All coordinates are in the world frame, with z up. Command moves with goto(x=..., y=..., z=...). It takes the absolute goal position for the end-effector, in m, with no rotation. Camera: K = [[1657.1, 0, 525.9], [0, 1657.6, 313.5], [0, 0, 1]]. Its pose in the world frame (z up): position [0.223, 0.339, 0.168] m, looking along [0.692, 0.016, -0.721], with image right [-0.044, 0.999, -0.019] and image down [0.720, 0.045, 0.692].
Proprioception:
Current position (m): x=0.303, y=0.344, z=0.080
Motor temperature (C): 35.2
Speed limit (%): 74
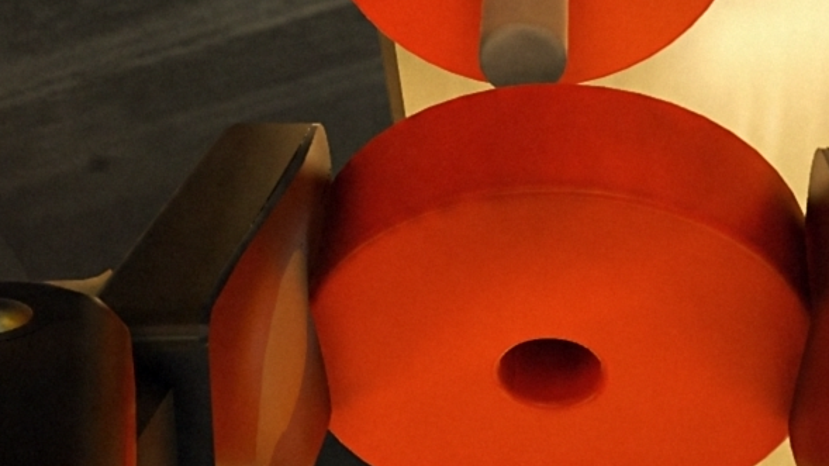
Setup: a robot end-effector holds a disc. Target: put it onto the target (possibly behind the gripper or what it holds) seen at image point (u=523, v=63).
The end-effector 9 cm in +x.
goto(x=0.393, y=0.344, z=0.080)
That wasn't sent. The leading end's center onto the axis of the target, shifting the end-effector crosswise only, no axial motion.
goto(x=0.294, y=0.341, z=0.080)
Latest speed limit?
74%
